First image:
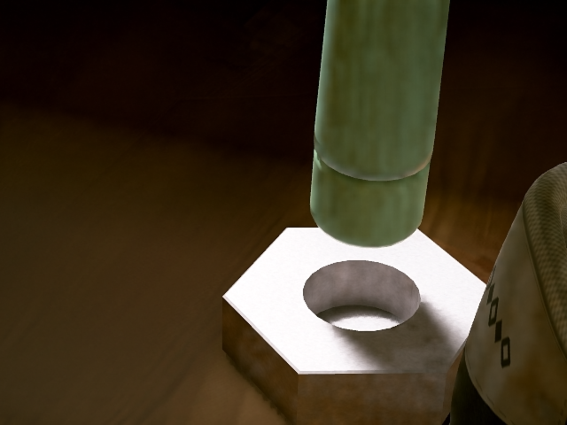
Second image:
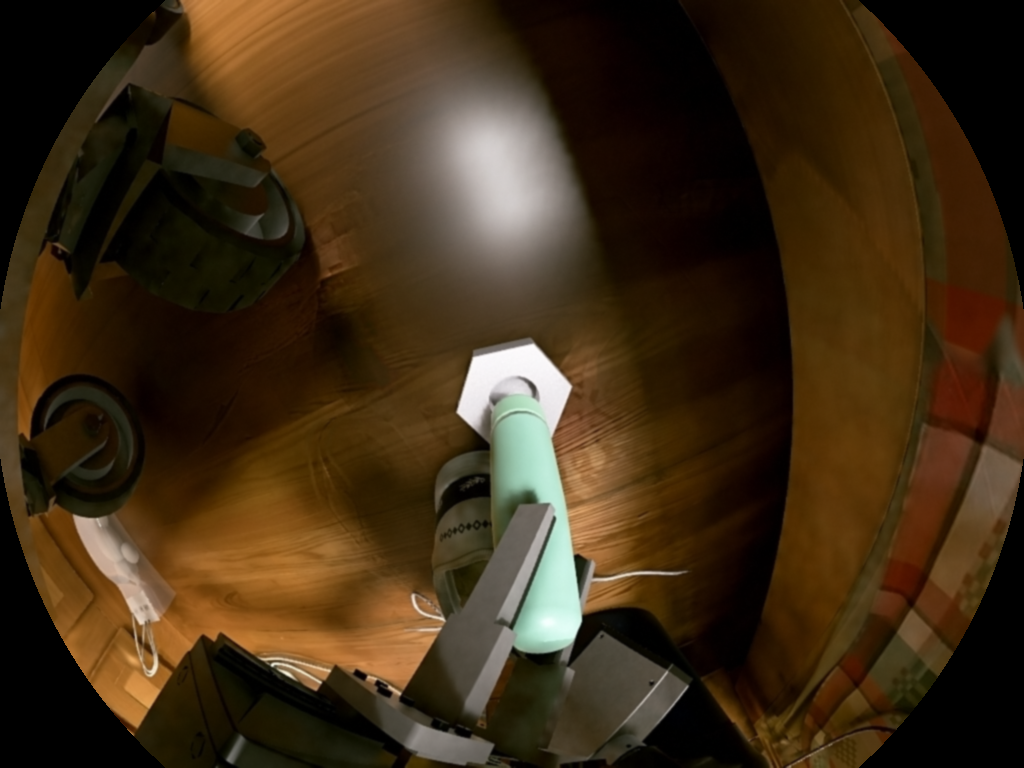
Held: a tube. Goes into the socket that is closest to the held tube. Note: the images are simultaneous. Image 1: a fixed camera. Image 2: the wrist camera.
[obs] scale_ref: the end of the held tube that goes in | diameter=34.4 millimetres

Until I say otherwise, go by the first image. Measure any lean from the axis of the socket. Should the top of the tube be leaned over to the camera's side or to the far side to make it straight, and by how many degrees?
To the far side, 4 degrees.

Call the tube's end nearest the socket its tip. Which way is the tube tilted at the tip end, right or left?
Left
